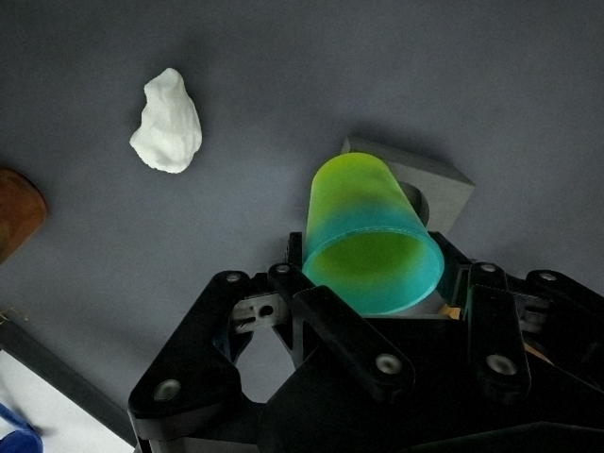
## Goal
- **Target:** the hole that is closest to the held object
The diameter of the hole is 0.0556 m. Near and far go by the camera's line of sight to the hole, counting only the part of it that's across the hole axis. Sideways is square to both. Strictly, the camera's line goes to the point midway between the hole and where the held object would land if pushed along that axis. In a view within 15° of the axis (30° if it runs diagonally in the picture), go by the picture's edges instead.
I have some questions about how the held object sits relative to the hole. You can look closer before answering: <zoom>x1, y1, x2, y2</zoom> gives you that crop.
<zoom>190, 60, 450, 320</zoom>
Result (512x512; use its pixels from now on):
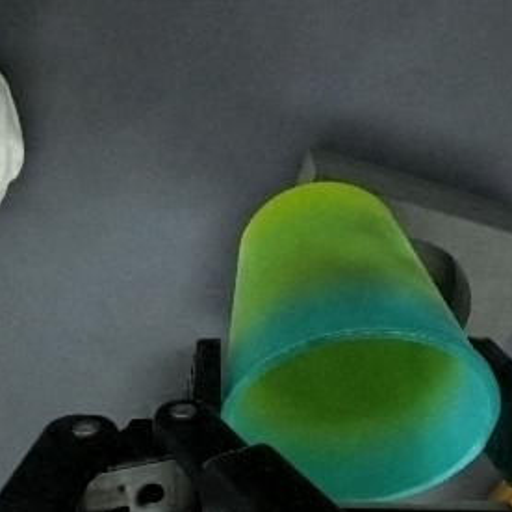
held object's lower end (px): (317,249)
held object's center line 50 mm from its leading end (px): (340,357)
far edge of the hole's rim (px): (407,372)
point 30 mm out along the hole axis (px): (406,355)
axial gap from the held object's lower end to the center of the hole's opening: 7.1 mm
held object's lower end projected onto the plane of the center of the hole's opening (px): (316,241)
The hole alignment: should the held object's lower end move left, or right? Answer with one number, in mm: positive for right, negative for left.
17.5
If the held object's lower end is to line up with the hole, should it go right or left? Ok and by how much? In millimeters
right, 17.5 mm
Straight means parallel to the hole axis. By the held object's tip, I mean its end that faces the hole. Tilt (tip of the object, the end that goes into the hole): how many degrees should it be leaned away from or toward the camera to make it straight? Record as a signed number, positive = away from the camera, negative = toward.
13.3°
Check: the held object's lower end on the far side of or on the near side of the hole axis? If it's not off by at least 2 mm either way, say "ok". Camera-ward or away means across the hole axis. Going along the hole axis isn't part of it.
near side
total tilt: 13.3 deg
